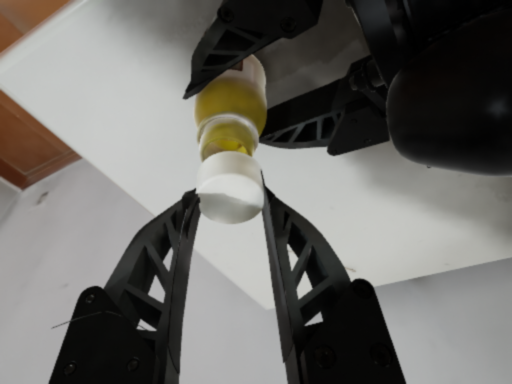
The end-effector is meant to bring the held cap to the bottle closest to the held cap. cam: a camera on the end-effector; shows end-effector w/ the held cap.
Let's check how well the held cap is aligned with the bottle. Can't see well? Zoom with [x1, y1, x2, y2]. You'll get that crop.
[170, 110, 290, 230]
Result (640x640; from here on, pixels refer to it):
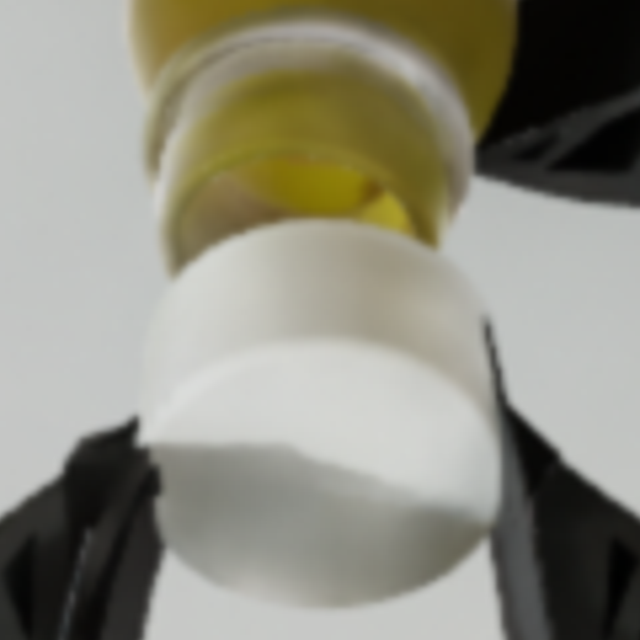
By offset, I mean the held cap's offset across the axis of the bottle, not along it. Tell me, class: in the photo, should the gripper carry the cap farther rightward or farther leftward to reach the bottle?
It should carry it farther leftward.
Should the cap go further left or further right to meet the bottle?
left
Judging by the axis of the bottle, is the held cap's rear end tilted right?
Yes
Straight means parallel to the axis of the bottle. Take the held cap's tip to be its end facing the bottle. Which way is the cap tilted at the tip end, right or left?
Left
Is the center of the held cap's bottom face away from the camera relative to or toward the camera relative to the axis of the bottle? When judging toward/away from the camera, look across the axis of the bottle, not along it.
Away
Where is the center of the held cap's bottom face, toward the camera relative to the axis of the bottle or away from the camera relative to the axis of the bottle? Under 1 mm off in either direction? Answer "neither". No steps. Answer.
Away
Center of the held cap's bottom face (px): (324,360)
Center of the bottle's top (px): (305,263)
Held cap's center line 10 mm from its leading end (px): (324,436)
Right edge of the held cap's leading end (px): (497,370)
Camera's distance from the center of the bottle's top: 15.8 cm
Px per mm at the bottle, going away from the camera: 8.2
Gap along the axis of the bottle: 0.0097 m
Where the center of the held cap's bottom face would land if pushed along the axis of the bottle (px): (330,287)
